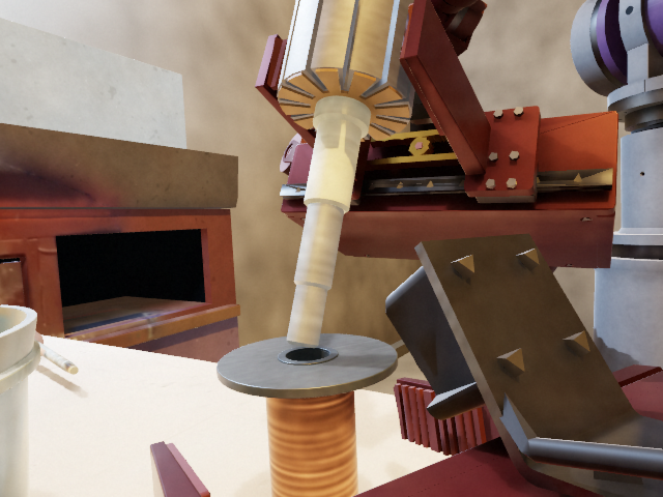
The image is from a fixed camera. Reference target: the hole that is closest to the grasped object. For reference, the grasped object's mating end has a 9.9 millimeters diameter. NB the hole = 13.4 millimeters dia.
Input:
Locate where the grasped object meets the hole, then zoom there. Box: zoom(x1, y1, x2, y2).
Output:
zoom(220, 220, 380, 380)
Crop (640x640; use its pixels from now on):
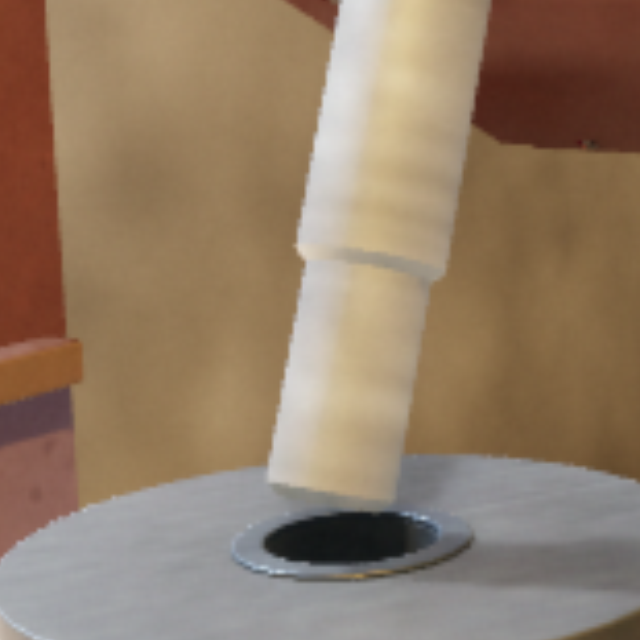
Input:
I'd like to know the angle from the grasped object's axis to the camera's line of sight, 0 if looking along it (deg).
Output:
89°
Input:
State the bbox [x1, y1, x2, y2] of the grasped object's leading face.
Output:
[264, 493, 391, 515]
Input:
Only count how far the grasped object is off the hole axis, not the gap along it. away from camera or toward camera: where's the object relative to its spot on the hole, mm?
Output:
toward camera, 3 mm
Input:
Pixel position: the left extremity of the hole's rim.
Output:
[263, 542]
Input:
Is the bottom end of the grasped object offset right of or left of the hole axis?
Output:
left
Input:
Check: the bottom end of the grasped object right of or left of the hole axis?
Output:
left
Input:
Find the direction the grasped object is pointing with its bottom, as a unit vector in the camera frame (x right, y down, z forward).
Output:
[-0.16, 0.97, -0.20]
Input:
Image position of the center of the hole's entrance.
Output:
[352, 536]
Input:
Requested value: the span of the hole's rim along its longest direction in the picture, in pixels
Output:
175 px
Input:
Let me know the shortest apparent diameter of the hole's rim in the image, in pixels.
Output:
51 px
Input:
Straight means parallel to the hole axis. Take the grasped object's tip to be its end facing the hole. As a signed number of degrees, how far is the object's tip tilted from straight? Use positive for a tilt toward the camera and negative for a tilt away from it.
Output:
+14°
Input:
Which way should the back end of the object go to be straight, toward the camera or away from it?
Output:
Toward the camera, by 14°.
